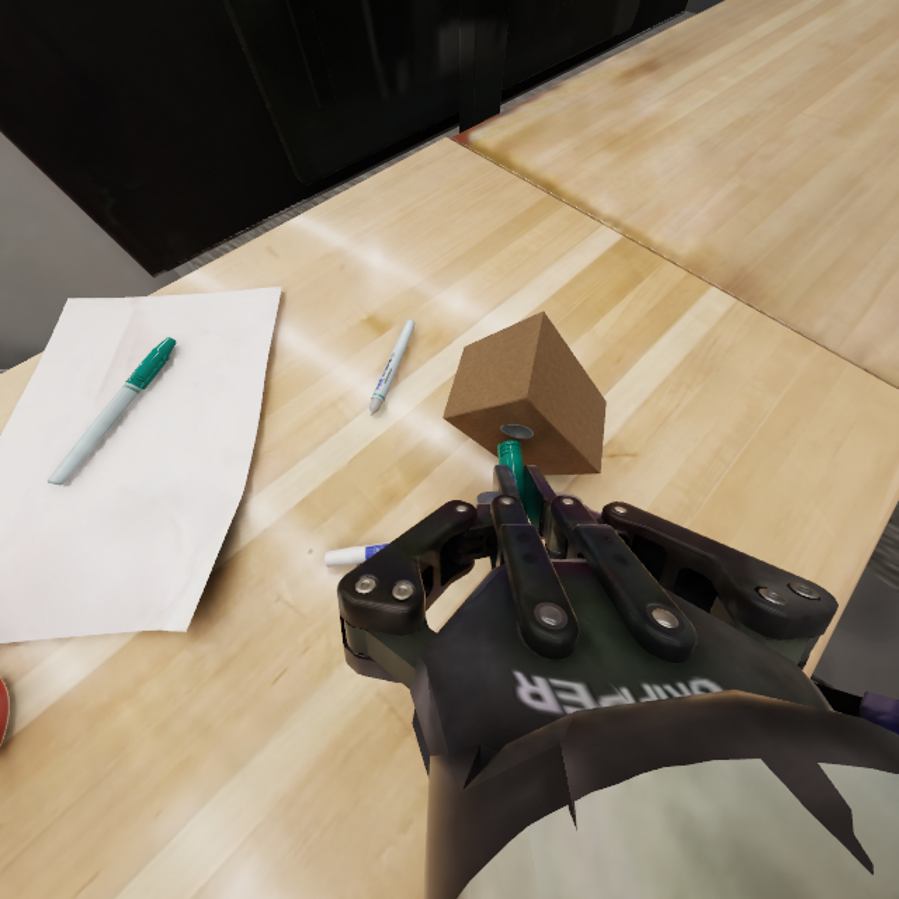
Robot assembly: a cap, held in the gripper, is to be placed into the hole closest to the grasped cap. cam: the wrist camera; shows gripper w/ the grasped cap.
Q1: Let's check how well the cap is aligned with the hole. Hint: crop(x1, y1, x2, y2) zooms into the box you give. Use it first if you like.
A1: crop(460, 380, 610, 530)
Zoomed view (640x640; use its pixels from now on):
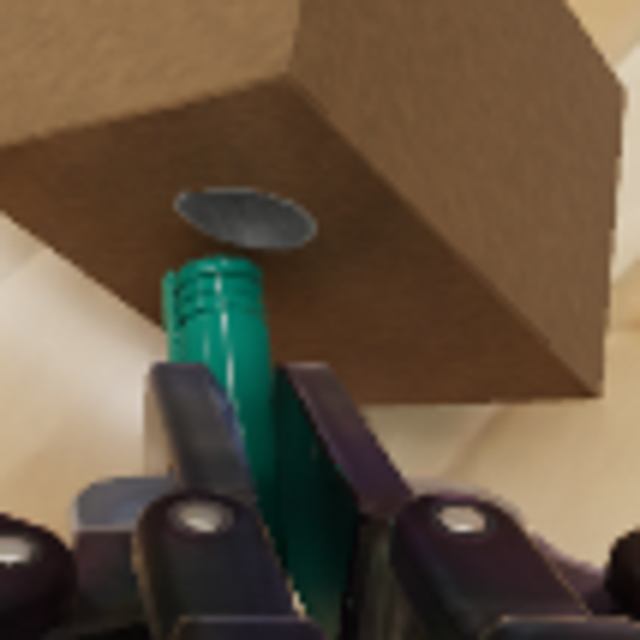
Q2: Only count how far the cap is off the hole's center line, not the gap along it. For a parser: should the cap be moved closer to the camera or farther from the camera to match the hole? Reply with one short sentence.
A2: It should be moved closer to the camera.
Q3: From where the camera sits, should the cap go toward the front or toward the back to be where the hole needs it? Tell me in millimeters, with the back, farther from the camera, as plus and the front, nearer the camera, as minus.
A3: -9.1 mm
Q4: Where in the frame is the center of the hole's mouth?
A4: (243, 218)
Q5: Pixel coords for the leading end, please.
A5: (210, 275)
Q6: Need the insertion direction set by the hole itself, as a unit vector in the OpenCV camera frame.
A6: [0.25, -0.90, 0.36]
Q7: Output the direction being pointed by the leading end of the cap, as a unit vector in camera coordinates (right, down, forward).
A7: [-0.02, -0.91, 0.42]
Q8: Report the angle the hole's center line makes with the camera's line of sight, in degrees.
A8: 63
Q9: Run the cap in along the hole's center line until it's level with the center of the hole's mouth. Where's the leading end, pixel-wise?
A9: (217, 244)
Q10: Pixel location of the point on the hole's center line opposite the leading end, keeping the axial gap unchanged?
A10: (237, 250)
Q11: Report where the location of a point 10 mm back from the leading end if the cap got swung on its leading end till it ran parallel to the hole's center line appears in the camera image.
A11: (197, 342)
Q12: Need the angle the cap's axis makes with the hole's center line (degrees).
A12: 16
